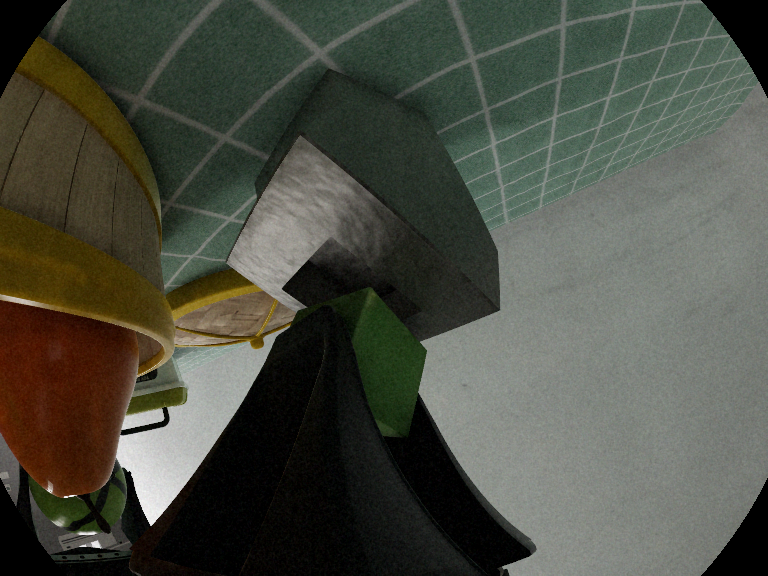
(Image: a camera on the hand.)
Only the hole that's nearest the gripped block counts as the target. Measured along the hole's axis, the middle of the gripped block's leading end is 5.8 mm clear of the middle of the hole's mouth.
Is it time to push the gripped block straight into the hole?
No. Roll the gripped block 14° anticlockwise, as seen from its tail end. Move the gripped block 8.8 mm to the left and 5.7 mm toward the viewer. Then push it straight in.
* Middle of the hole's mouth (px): (345, 298)
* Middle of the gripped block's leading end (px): (361, 329)
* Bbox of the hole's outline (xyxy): [279, 236, 424, 340]
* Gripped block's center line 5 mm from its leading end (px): (357, 341)
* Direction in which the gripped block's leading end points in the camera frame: [0.25, -0.71, 0.65]
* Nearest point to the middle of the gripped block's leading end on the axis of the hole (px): (340, 311)
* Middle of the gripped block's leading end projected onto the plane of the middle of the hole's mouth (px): (366, 316)
